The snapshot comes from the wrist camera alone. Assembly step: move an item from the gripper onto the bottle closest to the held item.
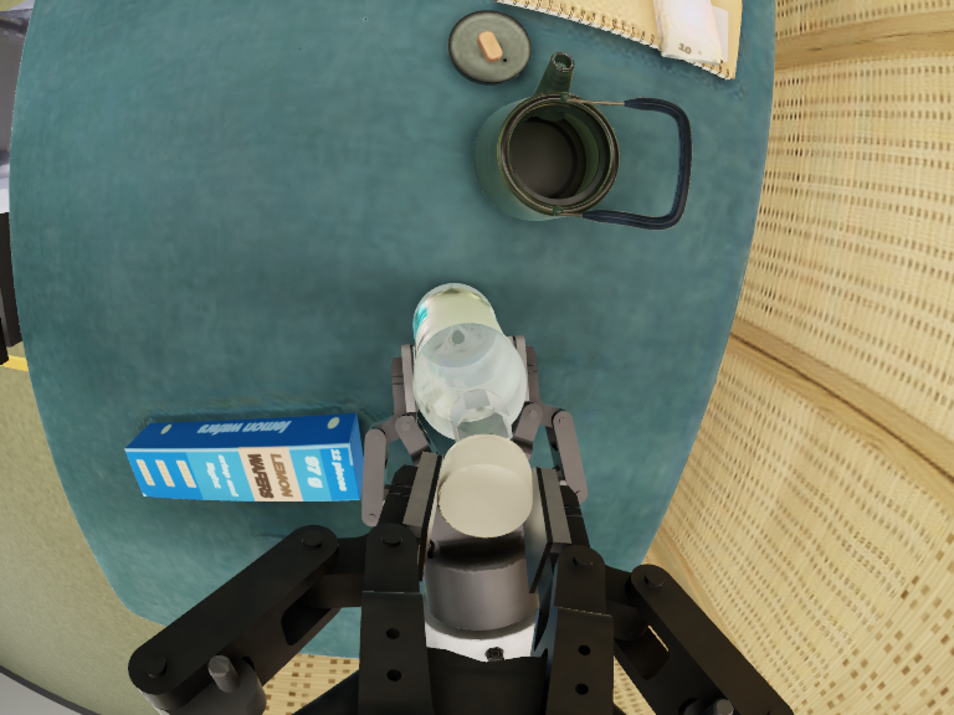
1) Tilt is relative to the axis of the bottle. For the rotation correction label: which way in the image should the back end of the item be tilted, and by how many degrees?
Right, 9.2°
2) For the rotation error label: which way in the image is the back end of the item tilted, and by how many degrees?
Left, 9.2°
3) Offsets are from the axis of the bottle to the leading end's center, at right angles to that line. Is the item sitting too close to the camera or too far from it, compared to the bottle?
Too close
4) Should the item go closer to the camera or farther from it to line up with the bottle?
Farther
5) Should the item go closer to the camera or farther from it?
Farther
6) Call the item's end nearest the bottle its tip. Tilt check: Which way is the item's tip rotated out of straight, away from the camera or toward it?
The tip is rotated 2.9° away from the camera.
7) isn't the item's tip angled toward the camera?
no
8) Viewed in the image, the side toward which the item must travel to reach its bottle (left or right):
Right
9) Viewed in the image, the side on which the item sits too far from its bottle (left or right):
Left
